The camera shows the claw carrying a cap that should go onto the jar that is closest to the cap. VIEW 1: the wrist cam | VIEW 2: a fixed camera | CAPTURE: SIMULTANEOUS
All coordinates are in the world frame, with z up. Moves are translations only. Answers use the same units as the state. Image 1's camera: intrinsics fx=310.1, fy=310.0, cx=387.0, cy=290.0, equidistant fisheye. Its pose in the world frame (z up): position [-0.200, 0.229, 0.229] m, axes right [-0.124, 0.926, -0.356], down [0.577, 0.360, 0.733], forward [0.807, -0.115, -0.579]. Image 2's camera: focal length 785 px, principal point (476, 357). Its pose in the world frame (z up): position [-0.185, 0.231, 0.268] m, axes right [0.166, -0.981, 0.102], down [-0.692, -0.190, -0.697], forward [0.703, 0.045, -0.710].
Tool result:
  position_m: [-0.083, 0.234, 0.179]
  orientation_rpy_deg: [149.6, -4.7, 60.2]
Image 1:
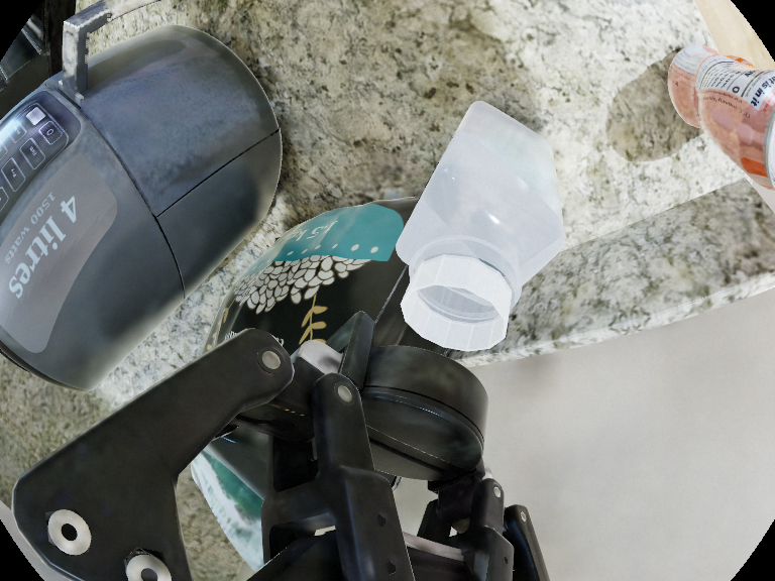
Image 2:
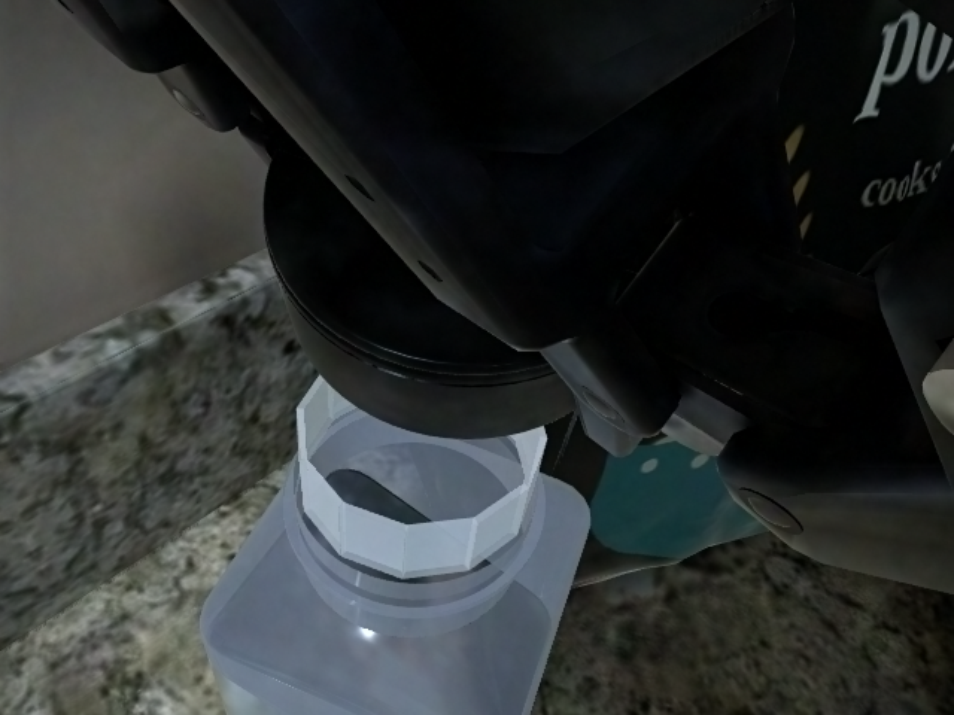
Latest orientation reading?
[149.6, -4.7, 60.2]

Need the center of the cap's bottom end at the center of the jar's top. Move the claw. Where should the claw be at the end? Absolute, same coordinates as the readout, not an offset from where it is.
[-0.081, 0.239, 0.140]

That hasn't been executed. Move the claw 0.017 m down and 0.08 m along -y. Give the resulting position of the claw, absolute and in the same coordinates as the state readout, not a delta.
[-0.083, 0.154, 0.162]
